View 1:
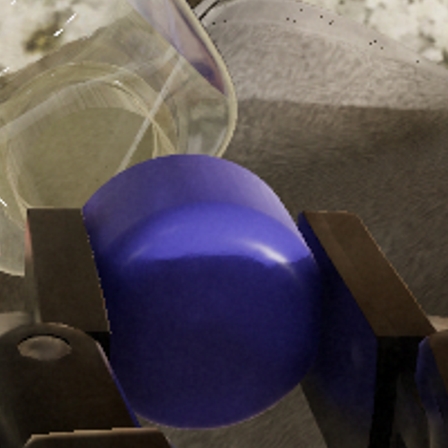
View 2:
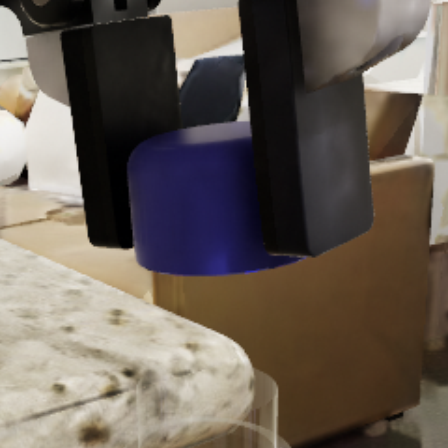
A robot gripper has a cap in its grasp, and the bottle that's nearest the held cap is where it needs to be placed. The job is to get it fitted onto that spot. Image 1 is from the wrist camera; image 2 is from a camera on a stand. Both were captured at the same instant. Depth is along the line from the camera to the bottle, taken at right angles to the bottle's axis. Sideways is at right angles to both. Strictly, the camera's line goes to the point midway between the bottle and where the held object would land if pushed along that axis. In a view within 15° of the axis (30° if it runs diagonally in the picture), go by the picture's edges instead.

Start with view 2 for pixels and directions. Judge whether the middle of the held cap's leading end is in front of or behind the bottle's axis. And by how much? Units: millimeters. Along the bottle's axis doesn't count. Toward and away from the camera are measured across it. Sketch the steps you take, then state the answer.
View 2: leading end at (228, 250), bottle at (205, 386)
View 1: leading end at (179, 262), bottle at (99, 186)
Let g be the gap along the axis, d the offset away from view 2's camera, and s the offset to the right in view 2
s ≈ 4.3 mm
In view 2 it looks 22.9 mm out along the axis: 0.92 g + 0.4 d - 0.01 s = 22.9
In view 1 it looks 13.9 mm out along the axis: 0.39 g - 0.92 d - 0.11 s = 13.9
Solving: g = 26.8 mm, d = -4.3 mm
Final answer: 4.3 mm in front
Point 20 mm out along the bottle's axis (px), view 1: (126, 236)
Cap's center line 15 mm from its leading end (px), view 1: (200, 313)
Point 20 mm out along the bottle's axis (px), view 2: (203, 282)
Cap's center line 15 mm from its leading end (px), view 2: (220, 162)
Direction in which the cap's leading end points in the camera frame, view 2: [0.14, 0.95, 0.29]
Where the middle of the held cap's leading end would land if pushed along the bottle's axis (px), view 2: (229, 396)
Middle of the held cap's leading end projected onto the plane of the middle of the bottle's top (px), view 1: (137, 192)
